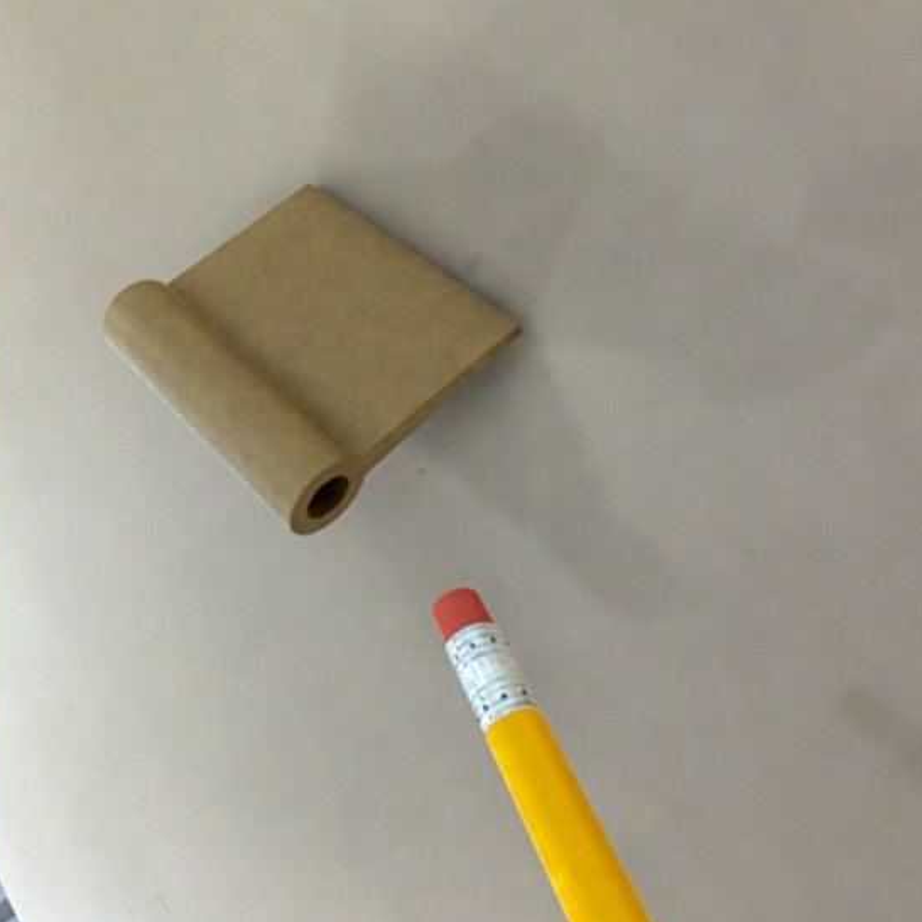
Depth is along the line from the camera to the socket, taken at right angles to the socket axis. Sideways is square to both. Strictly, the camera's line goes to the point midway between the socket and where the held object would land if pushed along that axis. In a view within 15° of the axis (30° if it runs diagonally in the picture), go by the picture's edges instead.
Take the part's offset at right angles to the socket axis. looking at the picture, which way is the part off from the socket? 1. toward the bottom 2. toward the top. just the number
2
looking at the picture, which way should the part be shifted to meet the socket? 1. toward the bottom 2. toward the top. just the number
1
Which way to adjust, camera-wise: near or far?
Far.
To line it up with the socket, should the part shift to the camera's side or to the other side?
the other side
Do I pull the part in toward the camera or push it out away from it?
Push it out away from the camera, 8.8 mm.
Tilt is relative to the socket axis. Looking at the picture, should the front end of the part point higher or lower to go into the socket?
lower
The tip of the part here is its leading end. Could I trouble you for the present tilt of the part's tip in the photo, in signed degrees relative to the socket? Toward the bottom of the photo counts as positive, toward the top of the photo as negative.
-18°
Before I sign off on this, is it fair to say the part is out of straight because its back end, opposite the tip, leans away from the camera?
No
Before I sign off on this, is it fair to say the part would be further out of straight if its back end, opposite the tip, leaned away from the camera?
No
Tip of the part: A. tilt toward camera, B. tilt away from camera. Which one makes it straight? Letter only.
A
